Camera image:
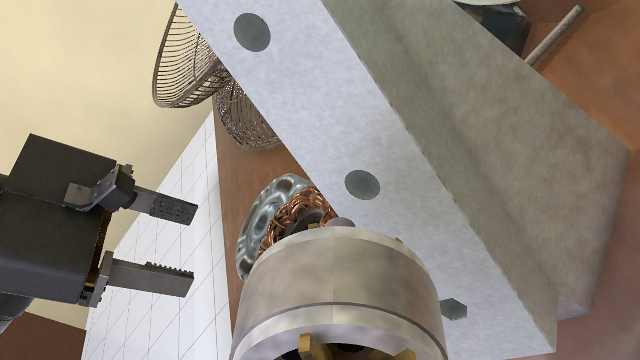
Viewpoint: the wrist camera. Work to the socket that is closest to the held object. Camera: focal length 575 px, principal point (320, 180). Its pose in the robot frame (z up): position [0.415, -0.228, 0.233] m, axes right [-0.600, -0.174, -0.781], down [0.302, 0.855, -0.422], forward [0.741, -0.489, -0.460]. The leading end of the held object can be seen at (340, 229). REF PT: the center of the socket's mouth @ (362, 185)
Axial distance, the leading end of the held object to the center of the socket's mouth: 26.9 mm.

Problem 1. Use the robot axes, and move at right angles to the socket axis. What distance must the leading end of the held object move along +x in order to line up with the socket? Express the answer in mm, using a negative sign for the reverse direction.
2

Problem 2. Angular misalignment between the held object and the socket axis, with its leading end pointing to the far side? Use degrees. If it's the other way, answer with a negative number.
6

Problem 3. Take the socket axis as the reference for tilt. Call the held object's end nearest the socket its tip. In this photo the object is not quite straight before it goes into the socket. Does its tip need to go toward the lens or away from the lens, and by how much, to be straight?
Toward the lens, 6°

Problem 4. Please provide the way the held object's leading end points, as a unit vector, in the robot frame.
[0.39, -0.91, -0.14]

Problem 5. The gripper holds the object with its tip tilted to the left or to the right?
The tip is tilted to the left.

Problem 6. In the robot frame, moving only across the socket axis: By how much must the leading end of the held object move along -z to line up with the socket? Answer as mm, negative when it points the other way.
1

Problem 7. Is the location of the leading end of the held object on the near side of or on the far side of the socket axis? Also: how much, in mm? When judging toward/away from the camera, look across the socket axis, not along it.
3 mm to the near side

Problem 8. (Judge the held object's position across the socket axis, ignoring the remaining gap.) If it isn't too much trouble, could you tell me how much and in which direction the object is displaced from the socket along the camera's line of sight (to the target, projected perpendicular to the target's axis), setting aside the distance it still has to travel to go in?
3 mm toward the camera
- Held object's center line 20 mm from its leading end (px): (339, 276)
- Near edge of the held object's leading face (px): (345, 217)
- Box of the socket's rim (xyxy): [344, 169, 380, 200]
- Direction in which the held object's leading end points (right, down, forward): [0.04, -0.60, 0.80]
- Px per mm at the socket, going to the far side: 2.2
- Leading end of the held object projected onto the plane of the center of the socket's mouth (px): (364, 179)
